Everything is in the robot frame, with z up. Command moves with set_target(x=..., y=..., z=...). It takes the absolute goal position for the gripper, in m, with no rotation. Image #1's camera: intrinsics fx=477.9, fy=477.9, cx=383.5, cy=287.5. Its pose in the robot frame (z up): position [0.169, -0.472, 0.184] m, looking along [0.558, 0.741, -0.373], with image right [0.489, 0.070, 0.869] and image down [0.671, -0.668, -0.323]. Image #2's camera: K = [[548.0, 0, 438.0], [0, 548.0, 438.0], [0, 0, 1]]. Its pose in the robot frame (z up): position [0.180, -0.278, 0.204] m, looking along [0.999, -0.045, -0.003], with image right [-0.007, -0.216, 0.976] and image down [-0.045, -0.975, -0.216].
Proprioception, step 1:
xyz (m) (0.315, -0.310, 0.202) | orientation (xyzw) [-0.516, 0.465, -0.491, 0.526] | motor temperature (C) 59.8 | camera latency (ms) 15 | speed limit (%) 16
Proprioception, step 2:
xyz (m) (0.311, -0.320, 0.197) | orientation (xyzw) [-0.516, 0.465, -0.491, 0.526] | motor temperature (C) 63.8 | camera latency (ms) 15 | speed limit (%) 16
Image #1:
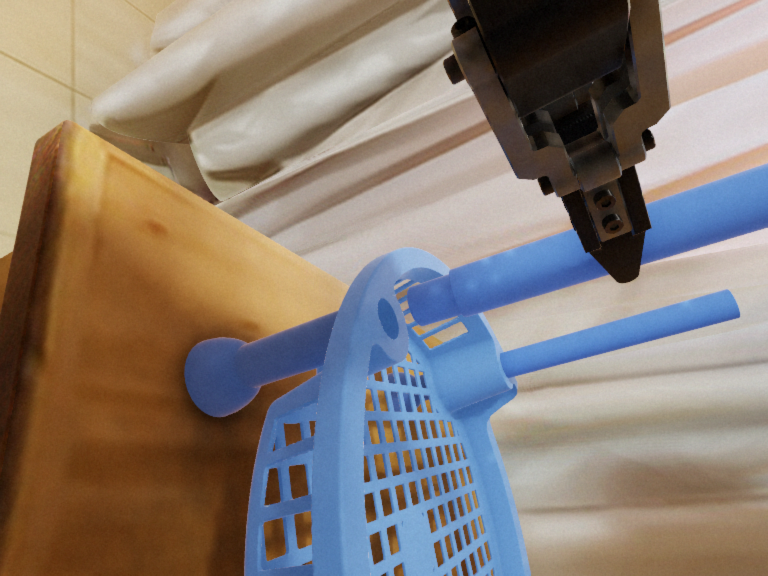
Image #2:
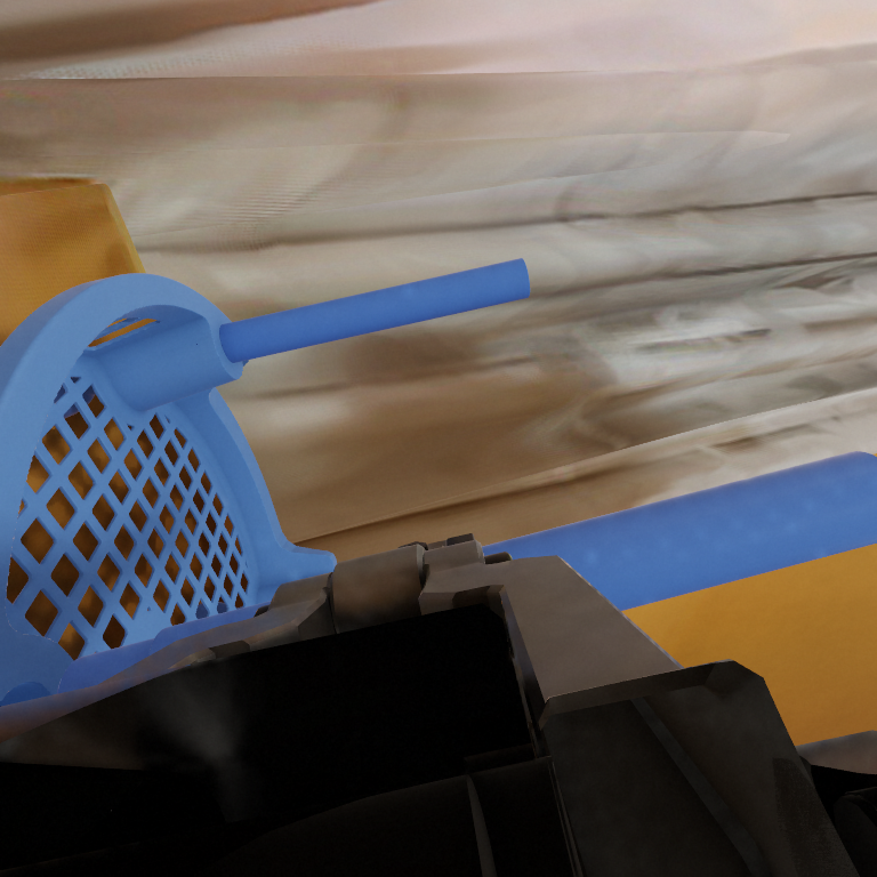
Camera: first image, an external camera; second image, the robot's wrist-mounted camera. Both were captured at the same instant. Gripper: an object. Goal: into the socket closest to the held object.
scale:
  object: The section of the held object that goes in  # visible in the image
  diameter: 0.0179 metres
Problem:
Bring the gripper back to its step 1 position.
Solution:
set_target(x=0.315, y=-0.310, z=0.202)
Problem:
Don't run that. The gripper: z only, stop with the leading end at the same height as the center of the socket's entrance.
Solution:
set_target(x=0.311, y=-0.320, z=0.185)
